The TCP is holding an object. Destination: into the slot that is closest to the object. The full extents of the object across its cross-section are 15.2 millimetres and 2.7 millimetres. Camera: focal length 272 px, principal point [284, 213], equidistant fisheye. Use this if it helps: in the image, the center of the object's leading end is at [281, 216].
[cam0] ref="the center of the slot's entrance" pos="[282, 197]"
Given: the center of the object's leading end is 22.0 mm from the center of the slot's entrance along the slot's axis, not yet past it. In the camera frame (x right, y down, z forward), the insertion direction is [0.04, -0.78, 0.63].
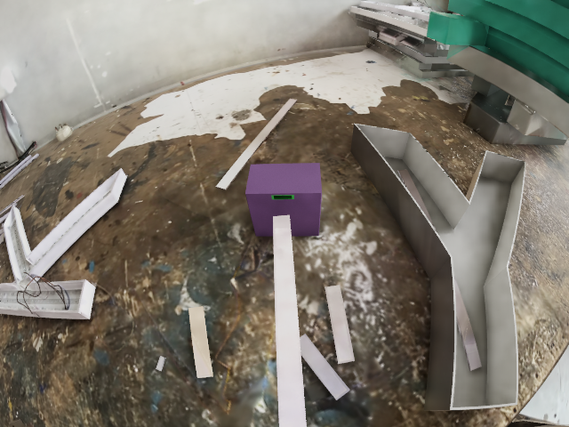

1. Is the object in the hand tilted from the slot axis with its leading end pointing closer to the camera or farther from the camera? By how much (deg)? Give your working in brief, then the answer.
If it were straight, the object would be seen about 52° from end-on
It's seen about 43° from end-on
Its tail end leans 52 - 43 = 9° closer to the camera, so its leading end points farther from the camera
Answer: farther, 9°

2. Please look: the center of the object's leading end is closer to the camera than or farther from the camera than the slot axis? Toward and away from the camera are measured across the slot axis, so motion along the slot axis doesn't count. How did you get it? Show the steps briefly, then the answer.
Leading end at [281, 216], slot at [282, 197]
Gap along the axis ≈ 22.0 mm
Pushed straight in, it lands at [282, 198]
Its miss has a component of 1.6 px farther from the camera
Scale that way ≈ 0.7 px/mm
Offset = 1.6 / 0.7 = 2.3 mm
Answer: farther

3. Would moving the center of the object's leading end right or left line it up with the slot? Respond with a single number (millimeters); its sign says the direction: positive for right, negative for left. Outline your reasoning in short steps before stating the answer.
Leading end at [281, 216], slot at [282, 197]
Gap along the axis ≈ 22.0 mm
Pushed straight in, it lands at [282, 198]
Its miss has a component of 0.4 px left
Scale that way ≈ 1.04 px/mm
Offset = 0.4 / 1.04 = 0.4 mm
Answer: 0.4

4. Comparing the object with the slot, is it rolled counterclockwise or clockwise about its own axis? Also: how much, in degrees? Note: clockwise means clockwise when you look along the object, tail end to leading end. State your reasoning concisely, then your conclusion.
Across its leading end, its midline runs from [273, 217] to [289, 215]
Matched to the slot, that would run from [273, 217] to [289, 216]
So it's rolled about 2° counterclockwise
Answer: counterclockwise, 2°

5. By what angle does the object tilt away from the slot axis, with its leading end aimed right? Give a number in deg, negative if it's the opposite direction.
-4

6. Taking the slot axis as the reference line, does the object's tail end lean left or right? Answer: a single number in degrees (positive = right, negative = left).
4

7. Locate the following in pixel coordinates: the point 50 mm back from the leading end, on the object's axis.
[283, 260]

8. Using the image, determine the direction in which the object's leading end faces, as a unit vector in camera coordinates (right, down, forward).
[-0.04, -0.67, 0.74]

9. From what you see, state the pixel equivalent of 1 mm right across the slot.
1.0

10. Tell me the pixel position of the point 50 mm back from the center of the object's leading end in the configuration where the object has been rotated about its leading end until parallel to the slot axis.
[278, 265]
